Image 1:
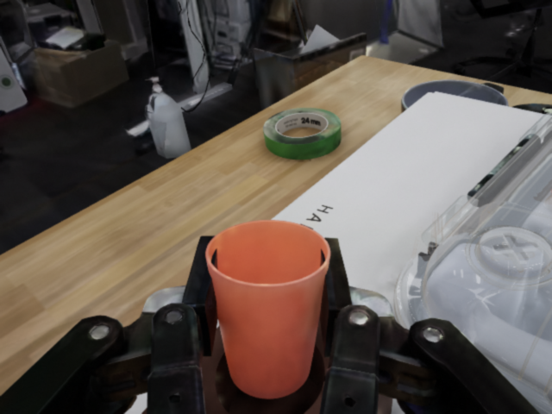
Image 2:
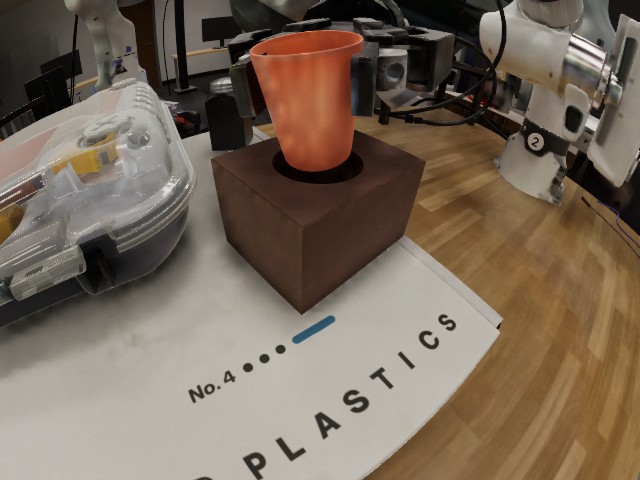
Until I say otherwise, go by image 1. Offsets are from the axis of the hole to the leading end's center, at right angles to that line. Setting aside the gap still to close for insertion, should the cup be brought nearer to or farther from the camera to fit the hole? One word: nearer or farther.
farther
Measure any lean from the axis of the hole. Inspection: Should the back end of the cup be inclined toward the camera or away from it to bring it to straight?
The back end should be inclined 11.0° toward the camera.
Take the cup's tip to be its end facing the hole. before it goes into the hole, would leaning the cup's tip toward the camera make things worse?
yes
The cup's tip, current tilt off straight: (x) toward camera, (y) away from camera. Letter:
x
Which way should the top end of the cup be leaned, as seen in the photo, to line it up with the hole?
Left
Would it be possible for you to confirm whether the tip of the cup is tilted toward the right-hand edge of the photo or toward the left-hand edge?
It is tilted toward the left-hand edge.
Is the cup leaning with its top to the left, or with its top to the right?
Top to the right
